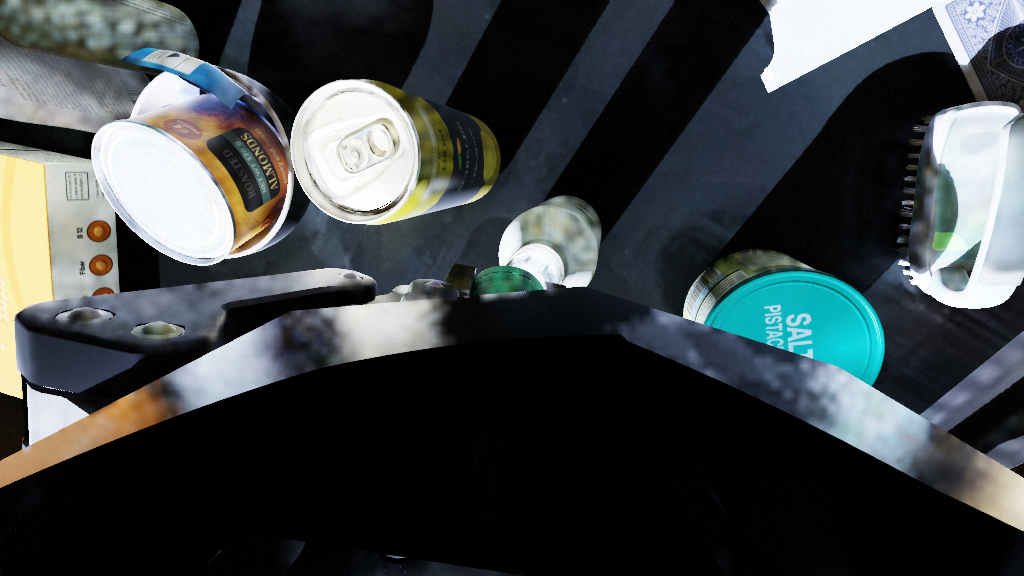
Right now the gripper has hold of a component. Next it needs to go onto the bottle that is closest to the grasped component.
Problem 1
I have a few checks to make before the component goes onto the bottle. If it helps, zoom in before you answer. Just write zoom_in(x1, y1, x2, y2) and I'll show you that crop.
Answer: zoom_in(450, 230, 570, 350)
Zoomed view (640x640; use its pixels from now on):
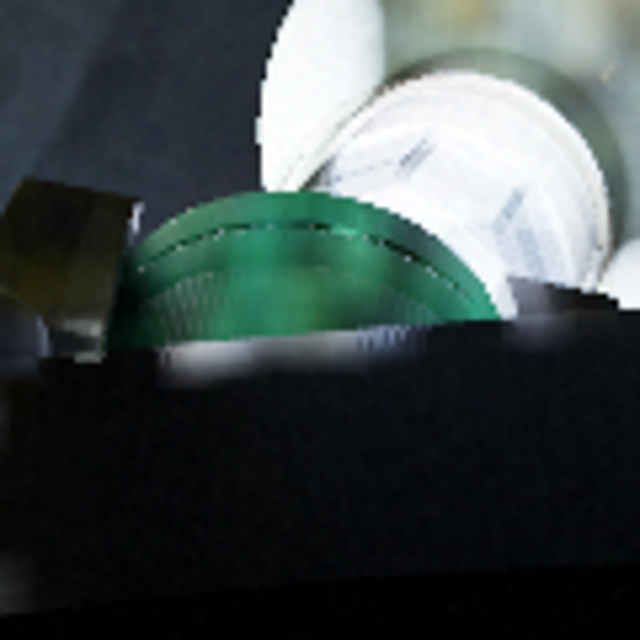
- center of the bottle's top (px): (387, 318)
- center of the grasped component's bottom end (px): (303, 351)
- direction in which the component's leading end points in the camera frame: [0.08, -0.63, 0.77]
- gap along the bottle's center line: 12.3 mm
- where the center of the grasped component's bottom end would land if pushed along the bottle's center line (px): (341, 304)
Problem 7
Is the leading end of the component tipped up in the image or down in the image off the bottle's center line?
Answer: up
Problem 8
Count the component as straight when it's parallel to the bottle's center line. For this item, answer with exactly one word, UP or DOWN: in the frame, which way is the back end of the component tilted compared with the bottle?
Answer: DOWN
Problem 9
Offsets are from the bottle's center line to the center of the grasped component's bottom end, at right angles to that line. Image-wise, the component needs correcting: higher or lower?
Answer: Lower
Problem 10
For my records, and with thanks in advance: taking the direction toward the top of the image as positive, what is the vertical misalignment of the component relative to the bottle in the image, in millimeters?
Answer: +0.8 mm
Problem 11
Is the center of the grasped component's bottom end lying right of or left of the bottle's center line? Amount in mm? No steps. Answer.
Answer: left, 3.1 mm
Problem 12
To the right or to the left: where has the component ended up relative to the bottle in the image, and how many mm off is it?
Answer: To the left, 3.1 mm
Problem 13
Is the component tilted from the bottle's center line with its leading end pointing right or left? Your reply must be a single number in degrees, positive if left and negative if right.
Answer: 6
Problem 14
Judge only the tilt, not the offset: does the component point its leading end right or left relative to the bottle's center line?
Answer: left
